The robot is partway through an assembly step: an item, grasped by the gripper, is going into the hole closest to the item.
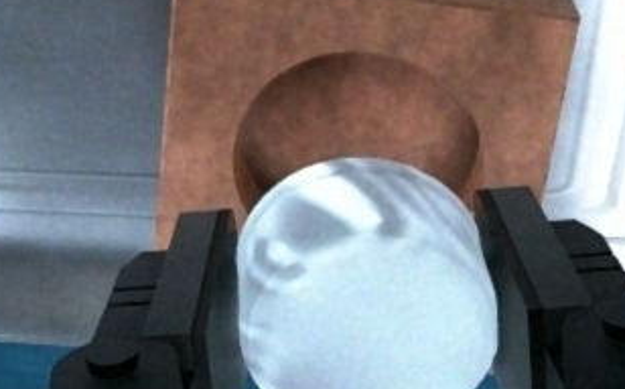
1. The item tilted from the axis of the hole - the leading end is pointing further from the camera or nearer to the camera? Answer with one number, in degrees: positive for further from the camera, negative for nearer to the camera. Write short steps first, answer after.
If it were straight, the item would be seen about 32° from end-on
It's seen about 34° from end-on
Its rear end leans 34 - 32 = 2° further from the camera, so its leading end points nearer to the camera
Final answer: -2
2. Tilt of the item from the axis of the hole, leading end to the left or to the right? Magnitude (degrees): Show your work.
Leading end at (358, 261)
10 mm back along its center line: (362, 307)
If it were straight, that would be at (357, 305)
The difference has a component of 5.6 px to the right
At about 8.13 px/mm, that's 5.6 / 8.13 = 0.7 mm
Its rear end leans asin(0.7 / 10) = 4° that way, so its leading end points to the left
Final answer: left, 4°
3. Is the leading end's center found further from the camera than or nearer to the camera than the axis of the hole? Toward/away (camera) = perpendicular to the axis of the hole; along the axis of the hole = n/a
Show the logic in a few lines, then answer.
Leading end at (358, 261), hole at (357, 167)
Gap along the axis ≈ 19.9 mm
Pushed straight in, it lands at (361, 187)
Its miss has a component of 20.7 px further from the camera
Scale that way ≈ 6.05 px/mm
Offset = 20.7 / 6.05 = 3.4 mm
Final answer: further
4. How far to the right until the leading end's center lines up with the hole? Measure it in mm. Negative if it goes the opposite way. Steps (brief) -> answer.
Leading end at (358, 261), hole at (357, 167)
Gap along the axis ≈ 19.9 mm
Pushed straight in, it lands at (361, 187)
Its miss has a component of 4.7 px to the right
Scale that way ≈ 6.85 px/mm
Offset = 4.7 / 6.85 = 0.7 mm
Final answer: -0.7
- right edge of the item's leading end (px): (482, 263)
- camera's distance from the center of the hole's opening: 17.5 cm
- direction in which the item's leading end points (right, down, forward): [0.02, -0.38, 0.92]
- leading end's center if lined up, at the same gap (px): (354, 238)
